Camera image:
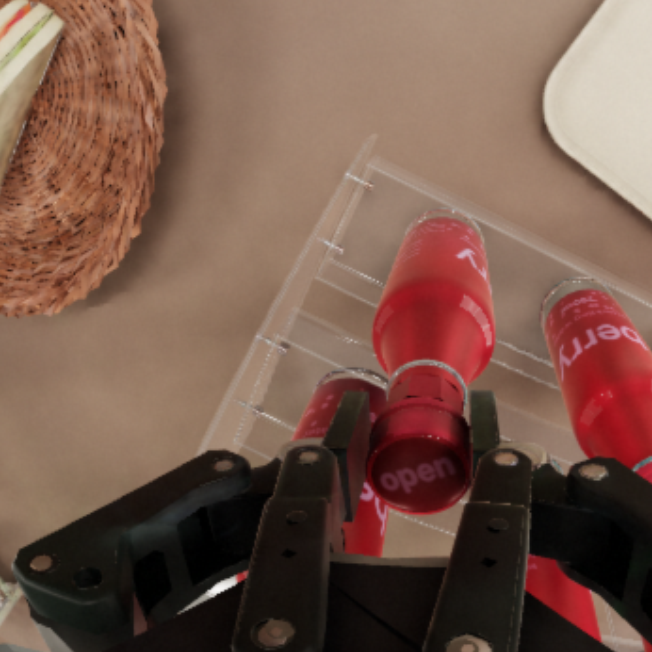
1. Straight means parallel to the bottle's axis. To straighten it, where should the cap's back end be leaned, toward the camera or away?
It should be leaned away from the camera.

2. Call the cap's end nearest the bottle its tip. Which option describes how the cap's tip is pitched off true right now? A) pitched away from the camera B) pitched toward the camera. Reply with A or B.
A

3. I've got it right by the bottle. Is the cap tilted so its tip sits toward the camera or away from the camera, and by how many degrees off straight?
Tip away from the camera, 5°
